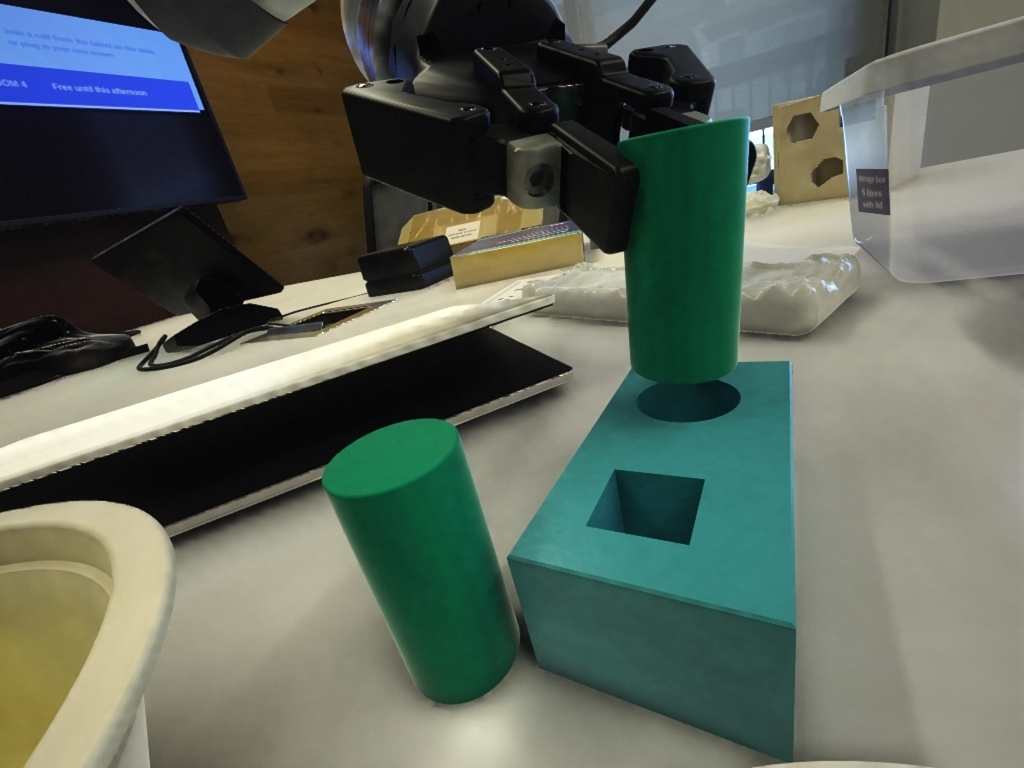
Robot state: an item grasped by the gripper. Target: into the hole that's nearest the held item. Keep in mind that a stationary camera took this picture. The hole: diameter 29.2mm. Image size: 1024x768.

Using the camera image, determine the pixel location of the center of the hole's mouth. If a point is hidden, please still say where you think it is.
(686, 398)

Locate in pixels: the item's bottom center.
(682, 362)

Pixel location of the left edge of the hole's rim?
(636, 401)

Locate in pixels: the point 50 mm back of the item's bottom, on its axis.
(680, 169)

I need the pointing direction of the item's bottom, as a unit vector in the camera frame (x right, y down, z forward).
[0.16, 0.89, 0.42]

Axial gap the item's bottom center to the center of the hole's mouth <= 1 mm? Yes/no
no

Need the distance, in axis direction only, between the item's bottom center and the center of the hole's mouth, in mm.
12.9 mm

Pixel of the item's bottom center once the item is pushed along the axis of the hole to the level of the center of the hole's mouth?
(685, 403)

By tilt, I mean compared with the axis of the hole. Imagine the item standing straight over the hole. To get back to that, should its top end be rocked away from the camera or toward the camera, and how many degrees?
Away from the camera, 2 degrees.

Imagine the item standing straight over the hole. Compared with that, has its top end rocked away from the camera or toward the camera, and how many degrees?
Toward the camera, 2 degrees.

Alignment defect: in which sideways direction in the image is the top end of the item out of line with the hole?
Right
